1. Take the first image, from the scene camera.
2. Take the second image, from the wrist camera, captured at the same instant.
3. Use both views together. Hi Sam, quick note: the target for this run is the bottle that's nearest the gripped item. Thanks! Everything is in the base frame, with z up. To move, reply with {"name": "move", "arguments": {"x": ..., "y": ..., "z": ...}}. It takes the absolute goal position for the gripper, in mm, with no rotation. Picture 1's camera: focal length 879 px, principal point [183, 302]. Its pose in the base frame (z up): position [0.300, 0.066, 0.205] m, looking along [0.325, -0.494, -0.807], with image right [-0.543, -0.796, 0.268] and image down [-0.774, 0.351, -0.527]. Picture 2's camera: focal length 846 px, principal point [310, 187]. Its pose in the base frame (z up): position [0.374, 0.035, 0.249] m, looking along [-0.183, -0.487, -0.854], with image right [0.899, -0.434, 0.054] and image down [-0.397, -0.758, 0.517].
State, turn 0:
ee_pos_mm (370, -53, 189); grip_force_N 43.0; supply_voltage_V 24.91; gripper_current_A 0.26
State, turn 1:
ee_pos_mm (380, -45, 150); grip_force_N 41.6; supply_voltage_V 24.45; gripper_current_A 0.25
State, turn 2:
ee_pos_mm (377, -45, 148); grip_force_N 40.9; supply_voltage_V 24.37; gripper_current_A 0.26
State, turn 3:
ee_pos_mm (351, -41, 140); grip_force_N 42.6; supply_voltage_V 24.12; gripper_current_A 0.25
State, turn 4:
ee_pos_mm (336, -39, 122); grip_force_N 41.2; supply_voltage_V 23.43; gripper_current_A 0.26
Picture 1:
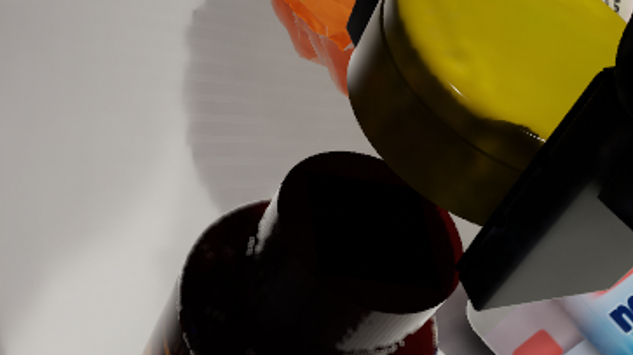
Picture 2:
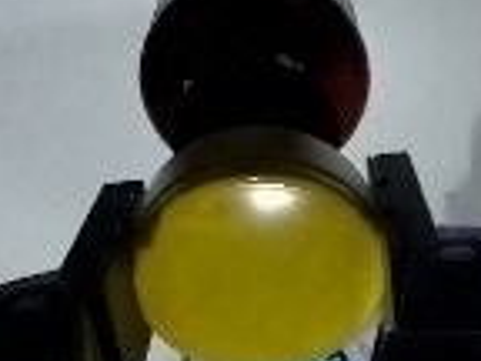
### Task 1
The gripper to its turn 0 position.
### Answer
{"name": "move", "arguments": {"x": 370, "y": -53, "z": 189}}
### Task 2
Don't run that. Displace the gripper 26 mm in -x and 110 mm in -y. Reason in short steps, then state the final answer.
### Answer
Now at (336, -39, 122)
Move by (-26, -110, 0)
x: 336 - 26 = 310
y: -39 - 110 = -149
z: 122 + 0 = 122
=> {"name": "move", "arguments": {"x": 310, "y": -149, "z": 122}}
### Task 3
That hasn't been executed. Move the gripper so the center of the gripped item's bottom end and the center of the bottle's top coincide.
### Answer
{"name": "move", "arguments": {"x": 337, "y": -35, "z": 97}}
